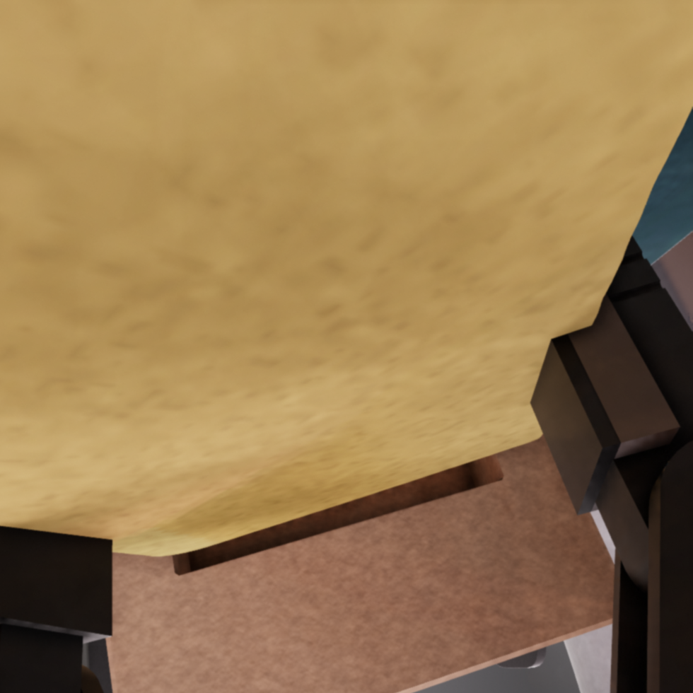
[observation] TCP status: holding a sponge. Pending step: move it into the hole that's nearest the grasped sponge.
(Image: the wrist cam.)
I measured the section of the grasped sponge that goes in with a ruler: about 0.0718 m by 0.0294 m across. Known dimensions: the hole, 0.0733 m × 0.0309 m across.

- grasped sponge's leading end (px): (334, 424)
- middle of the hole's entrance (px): (330, 455)
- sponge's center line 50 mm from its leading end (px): (246, 315)
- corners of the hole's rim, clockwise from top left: (149, 433), (459, 353), (511, 477), (175, 576)
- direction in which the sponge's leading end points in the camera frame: [0.20, 0.34, 0.92]
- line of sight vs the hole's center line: 16°
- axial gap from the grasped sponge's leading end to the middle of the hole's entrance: 20.6 mm
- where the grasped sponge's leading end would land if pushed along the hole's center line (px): (330, 454)

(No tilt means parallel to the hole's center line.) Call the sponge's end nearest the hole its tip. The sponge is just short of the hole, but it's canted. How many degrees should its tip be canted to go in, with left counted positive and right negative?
+13°

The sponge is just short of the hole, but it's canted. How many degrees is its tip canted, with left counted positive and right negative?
-13°

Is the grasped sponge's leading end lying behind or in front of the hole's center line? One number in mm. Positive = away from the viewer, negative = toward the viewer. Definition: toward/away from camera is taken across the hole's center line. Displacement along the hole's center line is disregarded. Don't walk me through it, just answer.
+0.2

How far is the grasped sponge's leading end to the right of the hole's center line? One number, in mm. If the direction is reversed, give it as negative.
+0.1

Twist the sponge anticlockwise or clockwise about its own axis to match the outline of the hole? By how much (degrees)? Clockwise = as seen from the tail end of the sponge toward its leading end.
anticlockwise, 1°

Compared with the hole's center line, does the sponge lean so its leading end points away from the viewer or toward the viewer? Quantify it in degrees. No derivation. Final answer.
away, 6°

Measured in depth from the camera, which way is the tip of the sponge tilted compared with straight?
Away from the camera
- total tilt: 15°
